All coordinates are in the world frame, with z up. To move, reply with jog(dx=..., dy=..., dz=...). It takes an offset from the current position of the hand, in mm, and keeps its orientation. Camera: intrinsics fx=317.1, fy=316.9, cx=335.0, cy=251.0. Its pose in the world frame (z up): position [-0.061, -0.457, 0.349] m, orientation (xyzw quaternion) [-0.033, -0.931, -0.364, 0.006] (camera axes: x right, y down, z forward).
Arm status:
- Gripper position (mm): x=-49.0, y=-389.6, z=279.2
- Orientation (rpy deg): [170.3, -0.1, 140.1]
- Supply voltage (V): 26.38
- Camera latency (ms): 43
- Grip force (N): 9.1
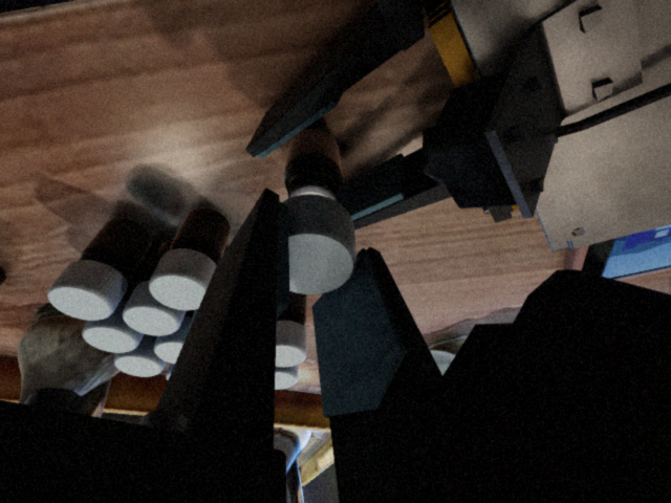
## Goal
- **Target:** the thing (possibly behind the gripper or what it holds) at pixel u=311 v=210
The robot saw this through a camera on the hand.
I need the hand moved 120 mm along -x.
jog(dx=-120.0, dy=0.0, dz=0.0)
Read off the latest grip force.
9.1 N
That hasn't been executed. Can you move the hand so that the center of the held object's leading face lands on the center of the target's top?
jog(dx=0.8, dy=6.3, dz=-19.7)
